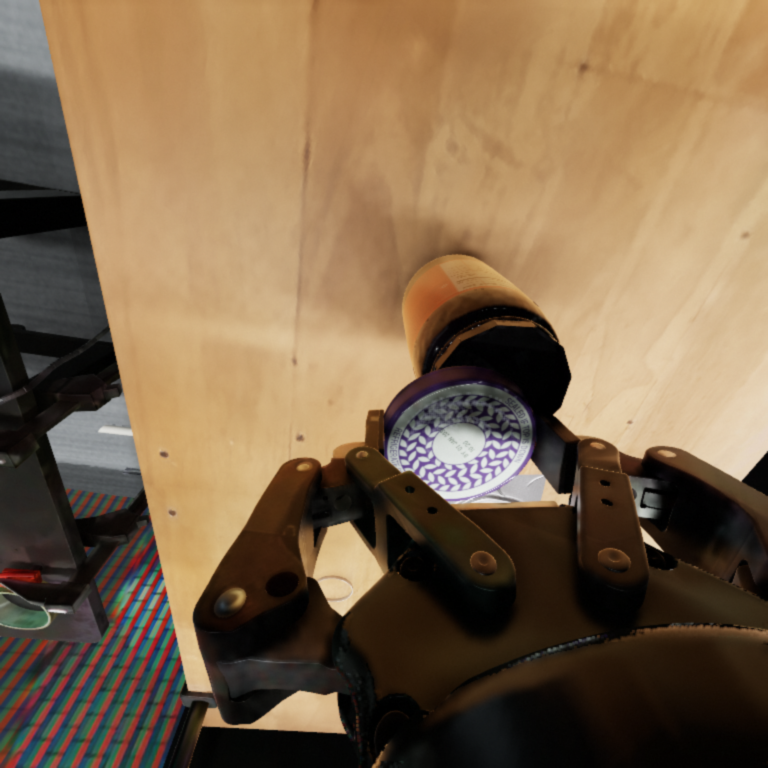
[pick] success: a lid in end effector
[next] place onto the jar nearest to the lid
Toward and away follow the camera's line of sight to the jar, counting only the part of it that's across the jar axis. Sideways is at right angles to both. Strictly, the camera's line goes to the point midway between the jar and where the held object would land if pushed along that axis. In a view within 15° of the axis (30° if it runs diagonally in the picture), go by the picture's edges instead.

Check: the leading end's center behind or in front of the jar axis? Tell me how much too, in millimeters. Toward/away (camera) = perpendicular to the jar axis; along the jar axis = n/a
behind, 7.5 mm
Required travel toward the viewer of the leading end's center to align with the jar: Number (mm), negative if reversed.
7.5
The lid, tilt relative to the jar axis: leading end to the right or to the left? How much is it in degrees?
left, 1 degree
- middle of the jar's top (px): (501, 389)
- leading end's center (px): (454, 432)
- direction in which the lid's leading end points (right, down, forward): [-0.03, -0.49, 0.87]
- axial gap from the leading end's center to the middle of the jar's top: 7.0 mm
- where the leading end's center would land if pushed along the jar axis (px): (452, 423)
